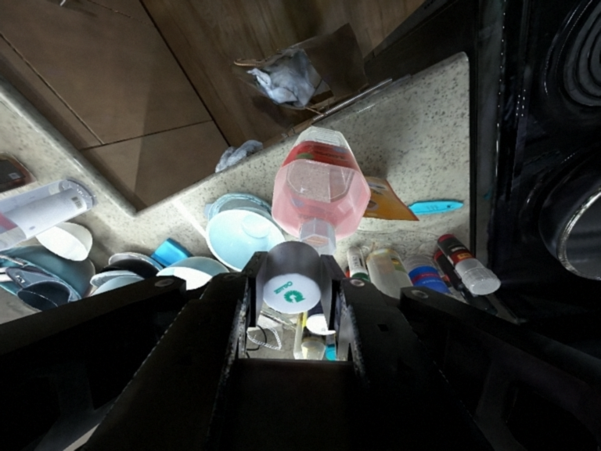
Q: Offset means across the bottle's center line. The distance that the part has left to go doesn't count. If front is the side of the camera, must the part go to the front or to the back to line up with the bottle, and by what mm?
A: To the back, 4.5 mm.
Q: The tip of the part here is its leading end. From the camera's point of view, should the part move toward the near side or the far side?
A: Toward the far side.
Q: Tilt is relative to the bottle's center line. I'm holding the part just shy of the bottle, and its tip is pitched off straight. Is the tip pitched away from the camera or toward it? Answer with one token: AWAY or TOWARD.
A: AWAY
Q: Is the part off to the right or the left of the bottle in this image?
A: The left
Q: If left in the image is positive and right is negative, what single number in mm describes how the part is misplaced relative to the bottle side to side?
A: +13.4 mm
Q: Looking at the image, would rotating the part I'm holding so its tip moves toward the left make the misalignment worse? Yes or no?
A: Yes
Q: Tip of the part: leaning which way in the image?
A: Left
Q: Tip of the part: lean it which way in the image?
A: Right
